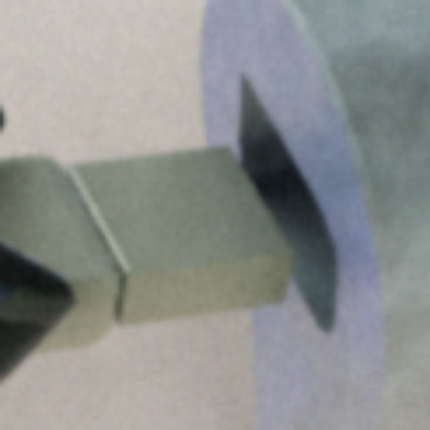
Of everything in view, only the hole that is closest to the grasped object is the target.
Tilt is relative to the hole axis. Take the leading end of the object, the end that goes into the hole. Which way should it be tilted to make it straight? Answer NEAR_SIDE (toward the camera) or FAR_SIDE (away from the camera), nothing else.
NEAR_SIDE

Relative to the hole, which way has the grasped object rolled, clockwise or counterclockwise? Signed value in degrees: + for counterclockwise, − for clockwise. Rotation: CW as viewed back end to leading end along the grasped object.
4

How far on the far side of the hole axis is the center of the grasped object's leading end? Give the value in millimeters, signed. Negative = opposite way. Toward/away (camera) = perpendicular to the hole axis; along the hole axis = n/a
-0.8

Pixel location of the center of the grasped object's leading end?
[258, 222]

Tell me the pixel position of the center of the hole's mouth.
[286, 208]

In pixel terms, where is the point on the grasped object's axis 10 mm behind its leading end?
[118, 241]

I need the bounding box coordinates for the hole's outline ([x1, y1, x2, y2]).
[238, 73, 337, 336]

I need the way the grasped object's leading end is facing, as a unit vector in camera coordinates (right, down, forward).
[0.94, -0.10, 0.33]

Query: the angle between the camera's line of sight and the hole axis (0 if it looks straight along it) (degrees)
73

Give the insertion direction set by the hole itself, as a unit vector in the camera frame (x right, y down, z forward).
[0.95, -0.21, 0.24]

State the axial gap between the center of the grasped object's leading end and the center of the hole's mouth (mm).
2.3

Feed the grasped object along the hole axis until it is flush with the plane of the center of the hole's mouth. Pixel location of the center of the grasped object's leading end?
[291, 214]

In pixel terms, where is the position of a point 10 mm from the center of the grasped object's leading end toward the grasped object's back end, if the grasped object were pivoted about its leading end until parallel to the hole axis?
[117, 257]
